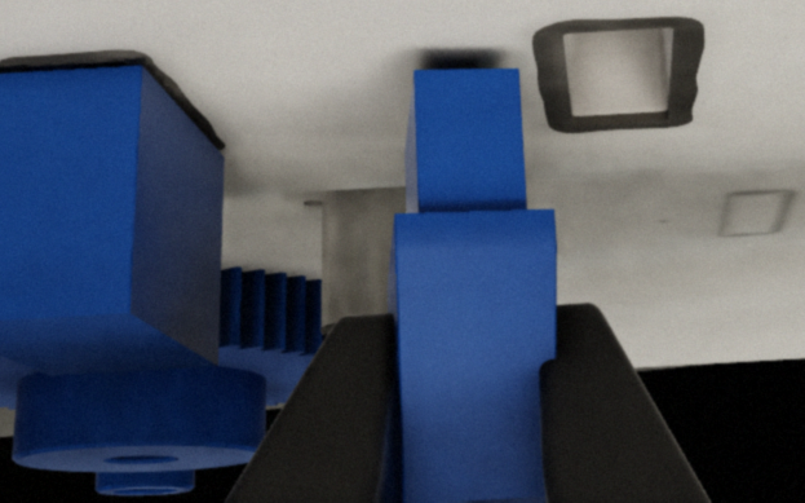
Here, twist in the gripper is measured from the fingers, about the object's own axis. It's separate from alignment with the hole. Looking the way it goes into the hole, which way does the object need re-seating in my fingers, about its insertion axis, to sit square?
Counterclockwise
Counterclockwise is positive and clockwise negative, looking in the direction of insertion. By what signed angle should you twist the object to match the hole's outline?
+10°
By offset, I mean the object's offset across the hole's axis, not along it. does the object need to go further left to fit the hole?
no
